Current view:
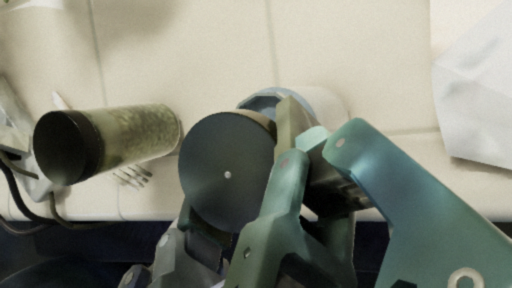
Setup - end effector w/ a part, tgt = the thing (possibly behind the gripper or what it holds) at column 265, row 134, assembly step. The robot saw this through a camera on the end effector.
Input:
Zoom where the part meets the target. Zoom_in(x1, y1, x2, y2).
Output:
zoom_in(180, 30, 410, 260)
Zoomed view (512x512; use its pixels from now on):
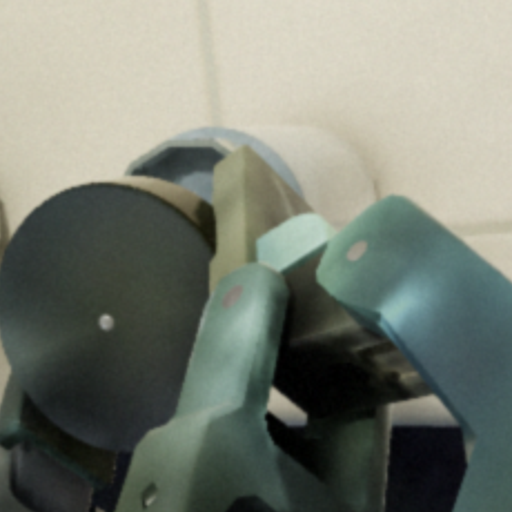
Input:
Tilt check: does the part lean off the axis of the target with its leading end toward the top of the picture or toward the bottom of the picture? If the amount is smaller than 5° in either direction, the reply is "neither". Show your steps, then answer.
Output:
Leading end at (142, 305)
10 mm back along its center line: (114, 319)
If it were straight, that would be at (114, 317)
The difference has a component of 2.0 px toward the bottom of the picture
At about 6.24 px/mm, that's 2.0 / 6.24 = 0.3 mm
Its rear end leans asin(0.3 / 10) = 2° that way, so its leading end points toward the top of the picture
Answer: neither
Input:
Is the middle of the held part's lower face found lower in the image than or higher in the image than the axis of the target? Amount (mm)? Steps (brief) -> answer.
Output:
Leading end at (142, 305), target at (189, 233)
Gap along the axis ≈ 28.6 mm
Pushed straight on, it lands at (205, 277)
Its miss has a component of 47.6 px toward the bottom of the picture
Scale that way ≈ 4.96 px/mm
Offset = 47.6 / 4.96 = 9.6 mm
Answer: Lower, 9.6 mm
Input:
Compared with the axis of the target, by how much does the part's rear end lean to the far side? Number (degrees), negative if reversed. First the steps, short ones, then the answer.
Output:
Leading end at (142, 305)
10 mm back along its center line: (114, 319)
If it were straight, that would be at (114, 317)
The difference has a component of 0.8 px to the far side
At about 5.36 px/mm, that's 0.8 / 5.36 = 0.1 mm
Its rear end leans asin(0.1 / 10) = 1° that way, so its leading end points to the near side
Answer: +1
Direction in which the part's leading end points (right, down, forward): [0.42, -0.17, 0.89]
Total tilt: 2°
